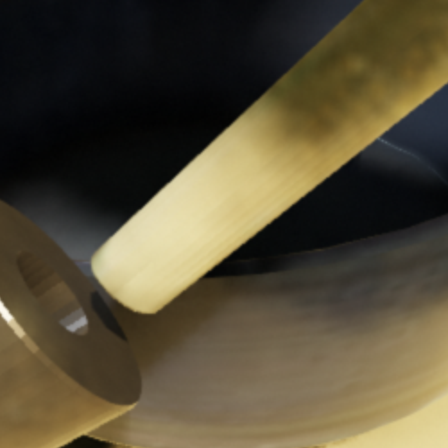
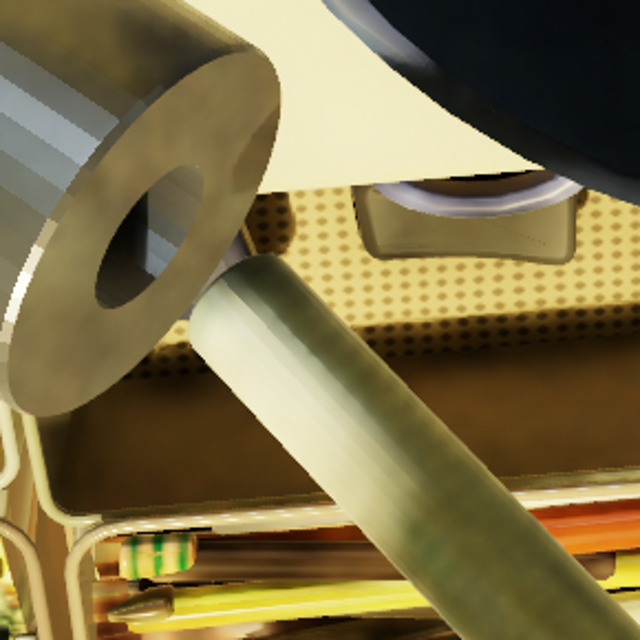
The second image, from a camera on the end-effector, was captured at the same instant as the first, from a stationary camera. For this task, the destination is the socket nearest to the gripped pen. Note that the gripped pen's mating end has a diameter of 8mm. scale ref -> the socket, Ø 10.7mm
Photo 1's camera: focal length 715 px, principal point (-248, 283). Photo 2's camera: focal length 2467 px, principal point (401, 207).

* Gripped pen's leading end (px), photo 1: (122, 283)
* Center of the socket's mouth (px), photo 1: (52, 291)
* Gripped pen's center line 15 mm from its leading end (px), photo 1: (249, 174)
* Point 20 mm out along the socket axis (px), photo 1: (237, 164)
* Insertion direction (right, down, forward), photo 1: [-0.59, 0.58, 0.57]
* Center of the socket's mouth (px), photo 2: (150, 236)
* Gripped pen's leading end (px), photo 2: (234, 298)
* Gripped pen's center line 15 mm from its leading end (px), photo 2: (383, 456)
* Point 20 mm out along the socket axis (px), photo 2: (406, 409)
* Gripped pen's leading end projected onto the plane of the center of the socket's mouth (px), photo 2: (163, 251)
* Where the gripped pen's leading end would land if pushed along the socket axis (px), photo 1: (73, 315)

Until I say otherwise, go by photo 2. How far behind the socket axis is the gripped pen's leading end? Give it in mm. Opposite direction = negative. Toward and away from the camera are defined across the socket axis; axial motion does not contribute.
3.3

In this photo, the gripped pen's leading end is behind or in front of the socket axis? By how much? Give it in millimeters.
3.3 mm behind

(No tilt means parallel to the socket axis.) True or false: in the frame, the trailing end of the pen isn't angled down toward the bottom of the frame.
False

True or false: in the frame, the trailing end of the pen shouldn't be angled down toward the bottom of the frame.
True

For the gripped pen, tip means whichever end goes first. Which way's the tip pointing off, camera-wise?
Away from the camera.

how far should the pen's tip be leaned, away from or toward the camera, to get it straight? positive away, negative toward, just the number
-10.3°
